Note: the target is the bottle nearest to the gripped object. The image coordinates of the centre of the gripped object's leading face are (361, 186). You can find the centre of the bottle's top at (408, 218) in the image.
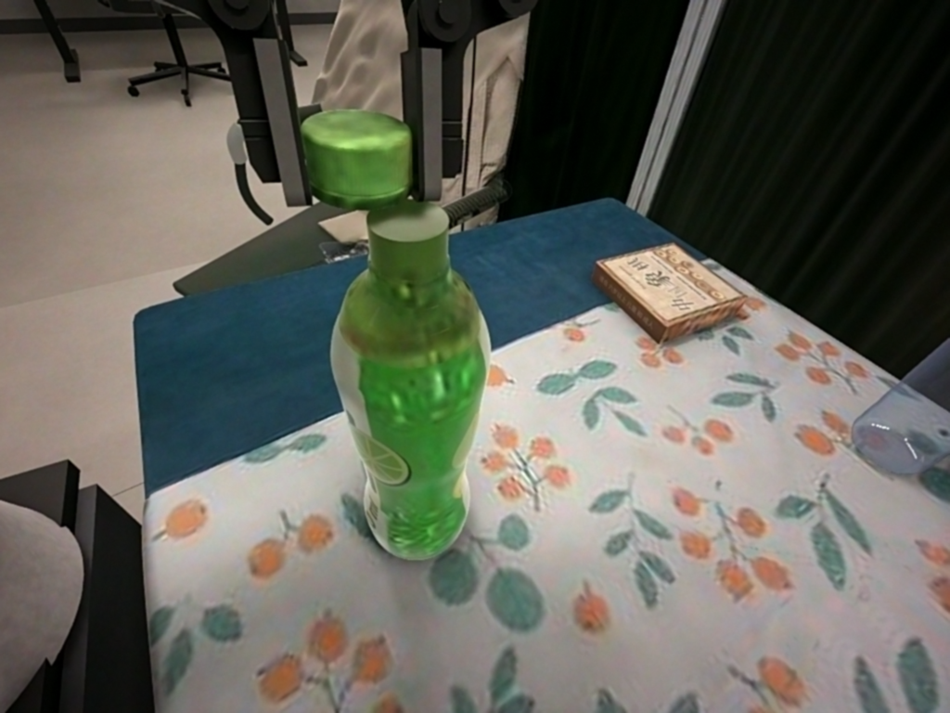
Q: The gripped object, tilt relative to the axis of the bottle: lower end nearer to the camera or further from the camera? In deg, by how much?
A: 0°
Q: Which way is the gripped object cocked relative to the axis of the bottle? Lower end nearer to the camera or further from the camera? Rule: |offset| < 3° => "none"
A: none
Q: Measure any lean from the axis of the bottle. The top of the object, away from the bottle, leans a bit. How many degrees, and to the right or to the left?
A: 2° to the right
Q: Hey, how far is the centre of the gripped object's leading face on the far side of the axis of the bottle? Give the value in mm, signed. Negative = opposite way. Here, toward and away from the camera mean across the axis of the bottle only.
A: 6
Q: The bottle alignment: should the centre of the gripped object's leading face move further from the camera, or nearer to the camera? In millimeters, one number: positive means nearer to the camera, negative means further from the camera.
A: 6
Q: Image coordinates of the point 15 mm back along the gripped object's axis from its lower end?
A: (357, 133)
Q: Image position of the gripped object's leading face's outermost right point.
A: (412, 187)
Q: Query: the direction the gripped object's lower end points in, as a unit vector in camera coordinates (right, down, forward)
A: [-0.11, 0.70, 0.71]
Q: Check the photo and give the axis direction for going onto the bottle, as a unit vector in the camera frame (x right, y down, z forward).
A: [-0.07, 0.69, 0.72]
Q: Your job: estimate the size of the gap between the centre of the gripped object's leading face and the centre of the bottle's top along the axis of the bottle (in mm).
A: 8 mm
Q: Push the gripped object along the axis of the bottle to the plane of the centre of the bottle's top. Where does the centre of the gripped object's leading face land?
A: (364, 209)
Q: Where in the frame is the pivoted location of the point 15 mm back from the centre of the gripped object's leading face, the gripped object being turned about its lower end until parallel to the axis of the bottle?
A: (355, 133)
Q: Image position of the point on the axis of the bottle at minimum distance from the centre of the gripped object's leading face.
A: (407, 195)
